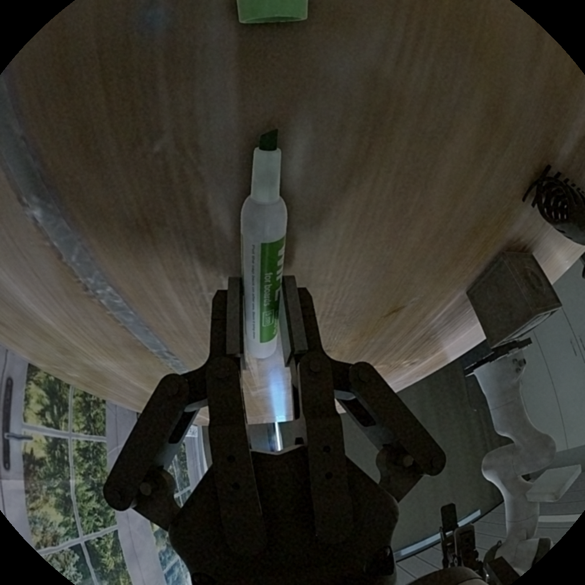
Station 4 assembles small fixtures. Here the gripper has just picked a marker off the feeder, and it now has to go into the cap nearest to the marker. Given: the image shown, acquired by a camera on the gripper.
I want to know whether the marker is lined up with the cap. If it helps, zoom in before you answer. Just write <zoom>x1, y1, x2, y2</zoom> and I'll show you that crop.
<zoom>130, 0, 450, 320</zoom>
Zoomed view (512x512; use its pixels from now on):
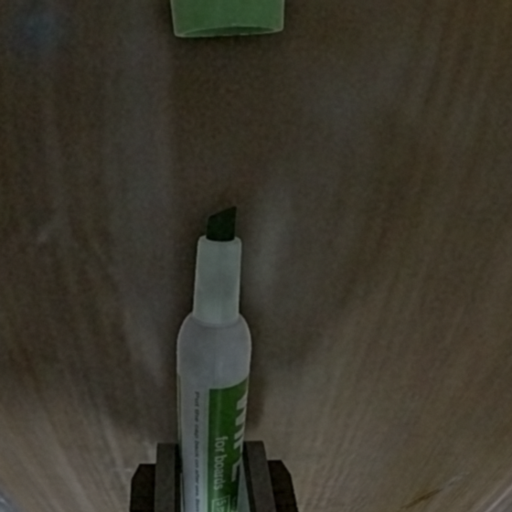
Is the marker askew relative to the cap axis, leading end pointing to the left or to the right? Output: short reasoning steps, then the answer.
Leading end at [227, 205]
50 mm back along its center line: [215, 413]
If it were straight, that would be at [241, 394]
The difference has a component of 26.3 px to the left
At about 3.97 px/mm, that's 26.3 / 3.97 = 6.6 mm
Its tail end leans asin(6.6 / 50) = 8° that way, so its leading end points to the right
Final answer: right
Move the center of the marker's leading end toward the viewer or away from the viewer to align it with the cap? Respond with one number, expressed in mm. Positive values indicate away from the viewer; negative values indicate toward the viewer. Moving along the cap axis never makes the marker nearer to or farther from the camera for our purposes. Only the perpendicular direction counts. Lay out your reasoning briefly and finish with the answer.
Leading end at [227, 205], cap at [228, 31]
Gap along the axis ≈ 32.2 mm
Pushed straight in, it lands at [217, 33]
Its miss has a component of 1.3 px away from the viewer
Scale that way ≈ 0.58 px/mm
Offset = 1.3 / 0.58 = 2.2 mm
Final answer: -2.2
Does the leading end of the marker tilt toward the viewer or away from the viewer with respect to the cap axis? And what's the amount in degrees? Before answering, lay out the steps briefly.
Leading end at [227, 205]
50 mm back along its center line: [215, 413]
If it were straight, that would be at [241, 394]
The difference has a component of 19.3 px toward the viewer
At about 2.89 px/mm, that's 19.3 / 2.89 = 6.7 mm
Its tail end leans asin(6.7 / 50) = 8° that way, so its leading end points away from the viewer
Final answer: away, 8°
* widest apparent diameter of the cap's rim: 93 px
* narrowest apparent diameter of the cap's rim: 8 px
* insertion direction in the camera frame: [-0.02, -0.56, -0.83]
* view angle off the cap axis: 84°
